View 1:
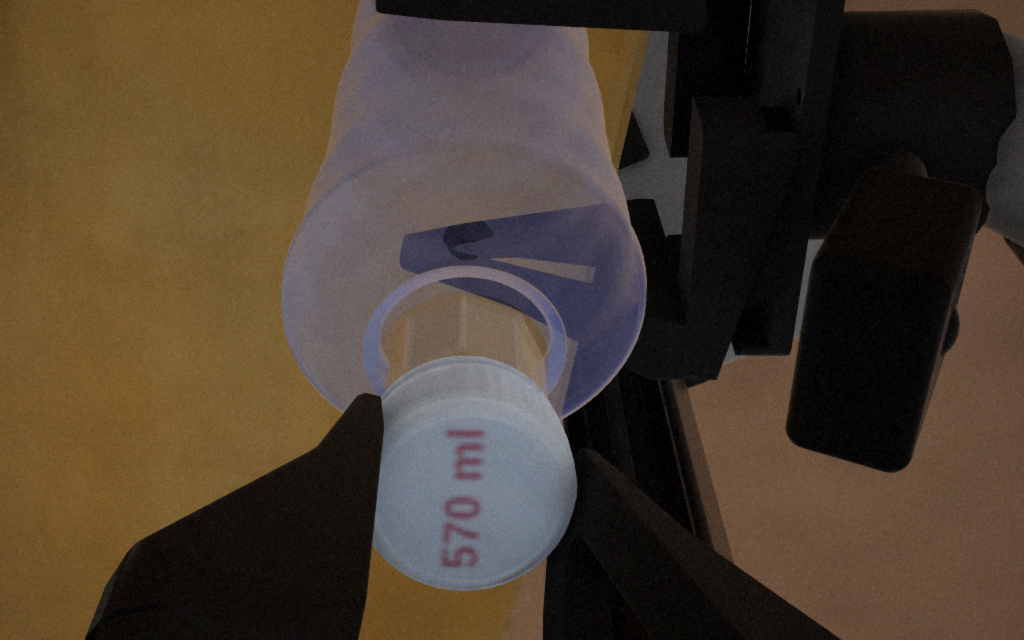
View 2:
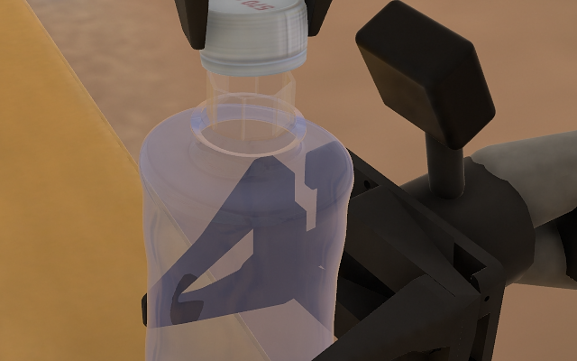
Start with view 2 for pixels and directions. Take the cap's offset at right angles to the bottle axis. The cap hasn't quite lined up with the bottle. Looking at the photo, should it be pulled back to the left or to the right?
It should be pulled back to the left.
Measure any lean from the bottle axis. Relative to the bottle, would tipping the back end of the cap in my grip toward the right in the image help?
Yes
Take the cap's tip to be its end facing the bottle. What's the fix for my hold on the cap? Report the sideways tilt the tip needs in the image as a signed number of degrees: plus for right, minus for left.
-5.3°
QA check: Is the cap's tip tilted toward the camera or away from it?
The tip is tilted 13.3° toward the camera.
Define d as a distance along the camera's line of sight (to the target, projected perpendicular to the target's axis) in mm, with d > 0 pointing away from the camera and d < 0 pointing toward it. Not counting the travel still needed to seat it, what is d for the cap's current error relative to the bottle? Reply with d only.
-2
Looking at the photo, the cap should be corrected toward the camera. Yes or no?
No
